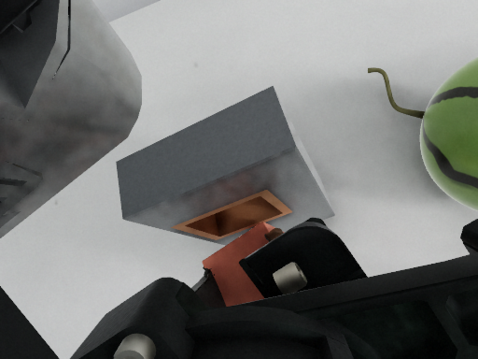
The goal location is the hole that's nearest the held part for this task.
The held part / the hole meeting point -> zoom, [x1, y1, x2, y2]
[130, 140, 310, 320]
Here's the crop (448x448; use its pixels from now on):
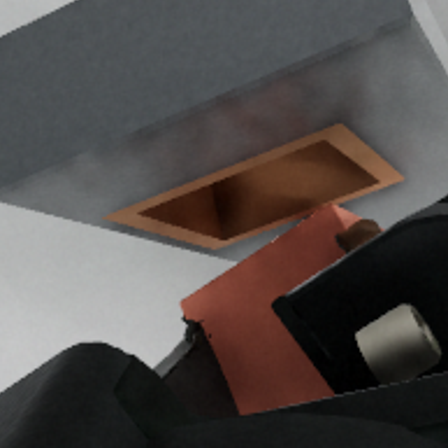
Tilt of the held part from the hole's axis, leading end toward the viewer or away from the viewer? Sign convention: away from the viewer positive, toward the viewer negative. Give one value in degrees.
5
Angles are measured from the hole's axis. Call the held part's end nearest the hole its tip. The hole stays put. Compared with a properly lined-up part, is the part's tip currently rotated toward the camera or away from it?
The tip is rotated 5° away from the camera.
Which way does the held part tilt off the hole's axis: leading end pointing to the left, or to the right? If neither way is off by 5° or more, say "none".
left
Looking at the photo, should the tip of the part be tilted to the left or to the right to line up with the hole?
To the right.
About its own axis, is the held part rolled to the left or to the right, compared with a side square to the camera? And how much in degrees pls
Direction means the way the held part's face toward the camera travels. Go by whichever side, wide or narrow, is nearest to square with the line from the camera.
17° left
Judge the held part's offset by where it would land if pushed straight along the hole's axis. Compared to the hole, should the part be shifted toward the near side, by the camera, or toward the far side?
Toward the near side, 14 mm.
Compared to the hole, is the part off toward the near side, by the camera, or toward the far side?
Toward the far side, 14 mm.
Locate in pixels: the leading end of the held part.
(288, 262)
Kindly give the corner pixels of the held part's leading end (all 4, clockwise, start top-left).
(177, 301), (331, 201), (384, 227), (255, 310)
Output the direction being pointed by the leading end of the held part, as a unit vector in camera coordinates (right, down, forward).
[-0.44, -0.78, 0.45]
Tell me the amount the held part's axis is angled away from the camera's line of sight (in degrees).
74
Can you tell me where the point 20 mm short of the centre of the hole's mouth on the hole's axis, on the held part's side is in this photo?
(295, 302)
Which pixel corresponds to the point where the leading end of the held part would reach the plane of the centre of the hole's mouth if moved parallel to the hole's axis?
(276, 215)
